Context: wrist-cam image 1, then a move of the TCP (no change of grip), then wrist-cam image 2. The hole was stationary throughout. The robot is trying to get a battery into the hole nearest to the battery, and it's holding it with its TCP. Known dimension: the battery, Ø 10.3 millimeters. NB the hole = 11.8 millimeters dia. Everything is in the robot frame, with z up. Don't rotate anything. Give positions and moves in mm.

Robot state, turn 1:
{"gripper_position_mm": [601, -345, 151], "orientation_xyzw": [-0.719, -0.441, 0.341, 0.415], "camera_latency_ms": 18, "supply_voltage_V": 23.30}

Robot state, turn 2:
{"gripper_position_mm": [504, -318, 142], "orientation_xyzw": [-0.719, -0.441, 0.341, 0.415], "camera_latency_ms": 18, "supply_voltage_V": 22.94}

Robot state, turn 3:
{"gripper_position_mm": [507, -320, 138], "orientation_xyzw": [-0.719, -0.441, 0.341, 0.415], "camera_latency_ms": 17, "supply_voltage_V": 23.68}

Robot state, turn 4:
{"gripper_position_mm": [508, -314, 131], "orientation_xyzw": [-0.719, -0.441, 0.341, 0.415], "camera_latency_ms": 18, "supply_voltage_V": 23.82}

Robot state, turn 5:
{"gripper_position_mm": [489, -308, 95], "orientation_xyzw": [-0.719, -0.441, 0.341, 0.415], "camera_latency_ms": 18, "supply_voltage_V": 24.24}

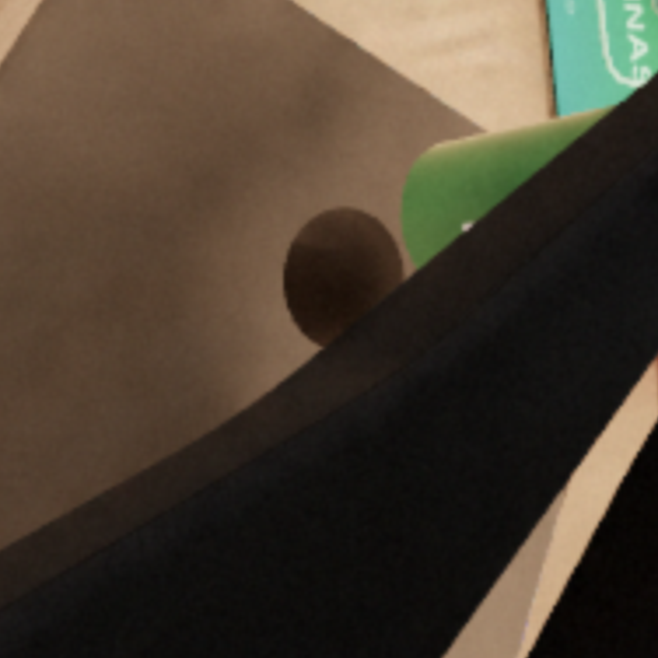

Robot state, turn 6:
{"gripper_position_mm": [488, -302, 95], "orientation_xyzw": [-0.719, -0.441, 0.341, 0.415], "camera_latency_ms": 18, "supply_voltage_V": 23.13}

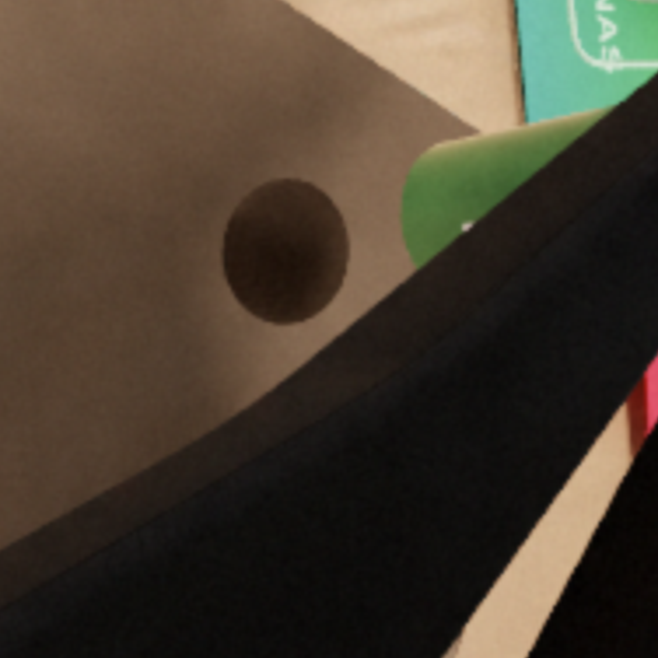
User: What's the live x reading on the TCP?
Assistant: 488 mm
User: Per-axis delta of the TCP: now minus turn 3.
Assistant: [-19, 18, -43]
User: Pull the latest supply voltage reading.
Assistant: 23.13 V
